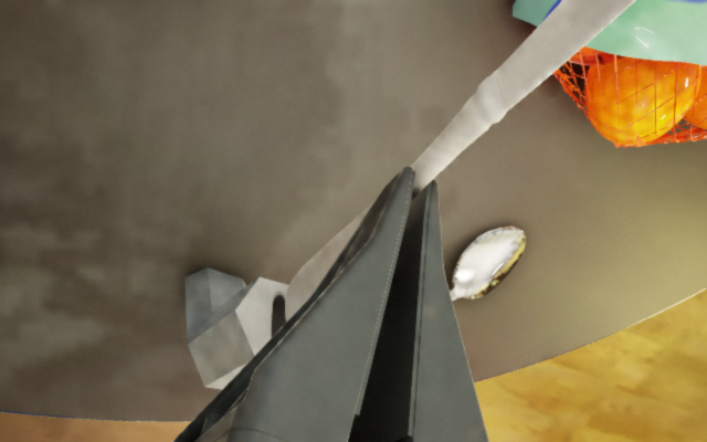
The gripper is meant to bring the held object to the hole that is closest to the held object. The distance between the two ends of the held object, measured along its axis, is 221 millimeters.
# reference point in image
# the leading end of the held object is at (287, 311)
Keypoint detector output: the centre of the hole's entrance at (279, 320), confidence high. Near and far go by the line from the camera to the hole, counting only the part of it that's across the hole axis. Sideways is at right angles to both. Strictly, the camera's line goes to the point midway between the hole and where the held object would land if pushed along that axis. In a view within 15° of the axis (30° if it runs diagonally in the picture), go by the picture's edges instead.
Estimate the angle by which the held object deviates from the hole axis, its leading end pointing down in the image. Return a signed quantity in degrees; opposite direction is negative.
8
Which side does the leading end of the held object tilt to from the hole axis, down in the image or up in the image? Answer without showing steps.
Down
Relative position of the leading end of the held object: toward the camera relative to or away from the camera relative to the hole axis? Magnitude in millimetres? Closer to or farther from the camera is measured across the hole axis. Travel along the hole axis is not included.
Toward, 5 mm
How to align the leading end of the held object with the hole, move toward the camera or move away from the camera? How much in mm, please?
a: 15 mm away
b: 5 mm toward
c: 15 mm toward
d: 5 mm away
d
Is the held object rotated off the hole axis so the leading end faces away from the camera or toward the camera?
Away
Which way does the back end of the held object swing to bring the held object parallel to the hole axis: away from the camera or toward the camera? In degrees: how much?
Away, 2 degrees
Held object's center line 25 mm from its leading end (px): (318, 279)
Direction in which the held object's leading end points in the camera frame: [-0.49, 0.54, 0.69]
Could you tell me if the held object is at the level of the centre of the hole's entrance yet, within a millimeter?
No
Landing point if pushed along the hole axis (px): (268, 323)
